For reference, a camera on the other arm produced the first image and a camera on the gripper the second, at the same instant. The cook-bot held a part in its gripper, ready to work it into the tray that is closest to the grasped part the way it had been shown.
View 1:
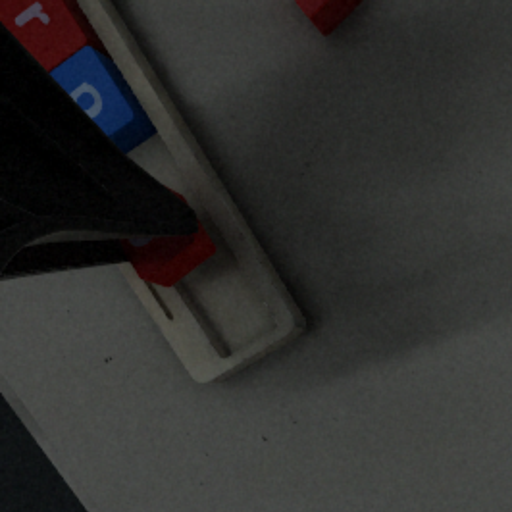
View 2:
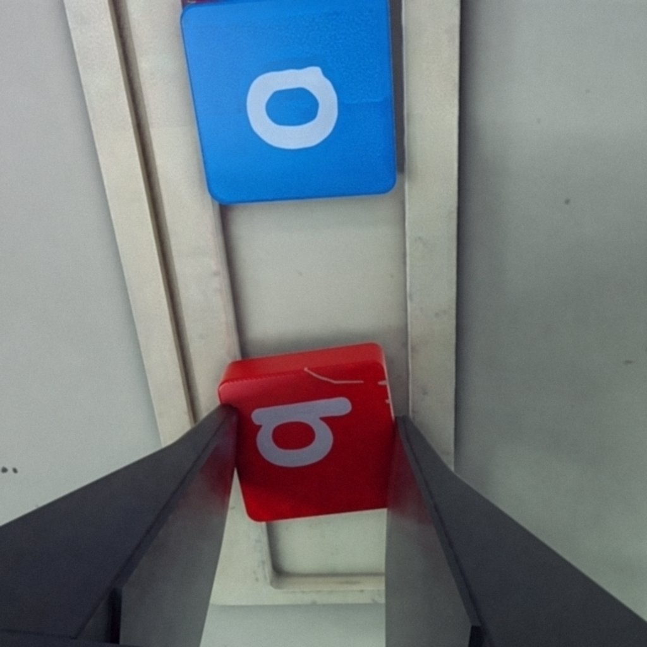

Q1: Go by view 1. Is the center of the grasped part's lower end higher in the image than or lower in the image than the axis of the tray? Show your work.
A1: Leading end at (174, 241), tray at (185, 242)
Gap along the axis ≈ 3.3 mm
Pushed straight in, it lands at (182, 244)
Its miss has a component of 3.6 px down in the image
Scale that way ≈ 2.21 px/mm
Offset = 3.6 / 2.21 = 1.6 mm
Answer: Lower

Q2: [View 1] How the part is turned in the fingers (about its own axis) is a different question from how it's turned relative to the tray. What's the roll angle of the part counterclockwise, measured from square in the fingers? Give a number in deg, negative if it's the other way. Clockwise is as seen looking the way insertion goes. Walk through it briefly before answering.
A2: Across its leading end, its midline runs from (148, 261) to (200, 221)
Square in the fingers, that would run from (145, 253) to (204, 229)
So it's rolled about 15° counterclockwise
Answer: 15

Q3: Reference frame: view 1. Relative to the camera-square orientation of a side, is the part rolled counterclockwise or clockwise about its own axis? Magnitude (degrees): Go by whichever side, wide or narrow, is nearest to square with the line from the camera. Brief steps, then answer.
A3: Across its leading end, its midline runs from (148, 261) to (200, 221)
Square to the camera, that would run from (162, 274) to (186, 209)
So it's rolled about 33° clockwise
Answer: 33° clockwise

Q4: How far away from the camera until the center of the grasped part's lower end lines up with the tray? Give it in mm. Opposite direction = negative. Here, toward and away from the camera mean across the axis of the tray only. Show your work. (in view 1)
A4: View 1: leading end at (174, 241), tray at (185, 242)
View 2: leading end at (315, 422), tray at (326, 412)
Let g be the gap along the axis, d the offset away from view 1's camera, and s the offset downward in view 1
s ≈ 1.6 mm
In view 1 it looks 3.4 mm out along the axis: 0.74 g + 0.67 d = 3.4
In view 2 it looks 2.3 mm out along the axis: 0.59 g - 0.51 d + 0.63 s = 2.3
Solving: g = 3.4 mm, d = 1.4 mm
Answer: -1.4

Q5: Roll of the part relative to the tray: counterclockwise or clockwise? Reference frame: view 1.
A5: Counterclockwise

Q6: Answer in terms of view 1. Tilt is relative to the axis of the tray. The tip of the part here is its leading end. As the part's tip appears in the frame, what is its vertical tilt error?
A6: Tip tilted down

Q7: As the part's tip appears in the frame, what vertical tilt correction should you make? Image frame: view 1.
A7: Tip tilted up

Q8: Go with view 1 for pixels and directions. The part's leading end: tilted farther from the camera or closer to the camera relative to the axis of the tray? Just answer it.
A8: Closer

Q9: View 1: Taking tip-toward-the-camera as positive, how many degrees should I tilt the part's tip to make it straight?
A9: -5 degrees
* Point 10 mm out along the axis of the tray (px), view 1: (161, 233)
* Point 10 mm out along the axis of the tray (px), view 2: (324, 443)
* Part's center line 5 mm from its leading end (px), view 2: (314, 435)
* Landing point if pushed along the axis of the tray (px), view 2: (316, 413)

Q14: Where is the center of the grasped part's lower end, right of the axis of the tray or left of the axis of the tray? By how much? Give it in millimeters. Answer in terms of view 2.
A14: 2.1 mm left

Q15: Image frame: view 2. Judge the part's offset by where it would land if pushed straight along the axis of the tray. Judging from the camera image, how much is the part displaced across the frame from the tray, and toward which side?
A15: 2.1 mm toward the left
